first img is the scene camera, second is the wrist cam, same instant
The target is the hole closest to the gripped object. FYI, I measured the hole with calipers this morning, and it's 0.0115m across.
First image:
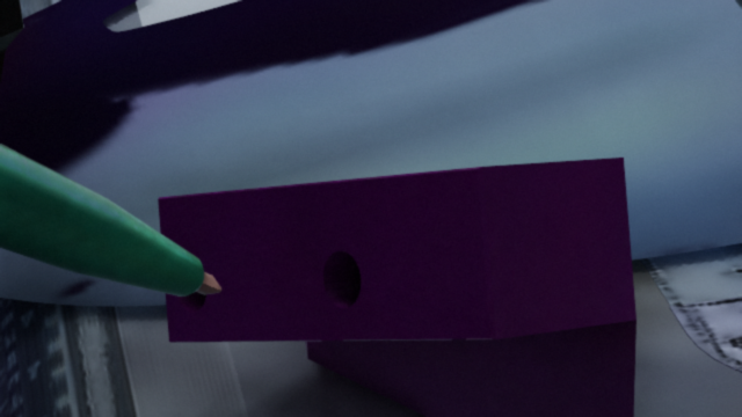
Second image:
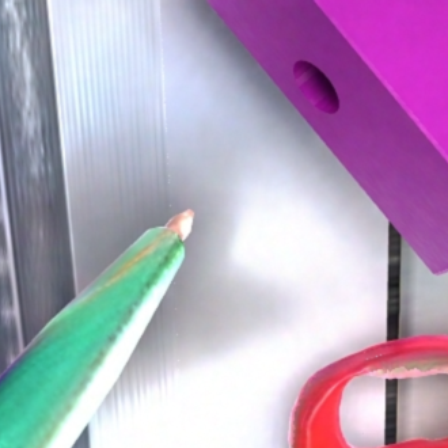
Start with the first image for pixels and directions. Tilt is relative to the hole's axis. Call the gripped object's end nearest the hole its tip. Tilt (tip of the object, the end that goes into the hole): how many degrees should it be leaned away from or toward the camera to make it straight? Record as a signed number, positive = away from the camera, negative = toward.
-12°
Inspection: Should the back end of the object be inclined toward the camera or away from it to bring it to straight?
The back end should be inclined 12° away from the camera.
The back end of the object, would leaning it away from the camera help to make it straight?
Yes
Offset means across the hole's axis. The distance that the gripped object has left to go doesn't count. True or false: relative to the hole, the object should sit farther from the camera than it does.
True
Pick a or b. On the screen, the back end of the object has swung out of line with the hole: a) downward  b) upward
b
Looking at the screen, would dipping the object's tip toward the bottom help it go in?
No
